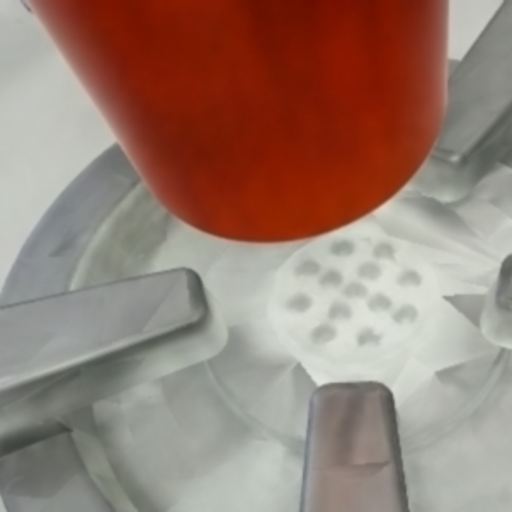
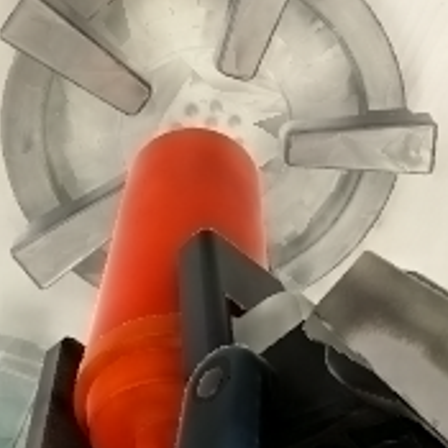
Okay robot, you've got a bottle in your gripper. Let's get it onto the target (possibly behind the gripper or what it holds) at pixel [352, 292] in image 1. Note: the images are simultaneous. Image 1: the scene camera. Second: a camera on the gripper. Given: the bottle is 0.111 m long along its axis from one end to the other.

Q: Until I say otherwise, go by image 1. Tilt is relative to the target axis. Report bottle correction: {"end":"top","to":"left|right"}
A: {"end":"top","to":"right"}

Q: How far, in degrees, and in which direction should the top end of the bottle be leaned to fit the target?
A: 4.4° to the right

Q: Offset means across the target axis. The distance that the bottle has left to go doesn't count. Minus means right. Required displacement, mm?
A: -5.4 mm

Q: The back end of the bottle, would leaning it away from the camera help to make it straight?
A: Yes

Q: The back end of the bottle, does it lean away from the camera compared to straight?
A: No
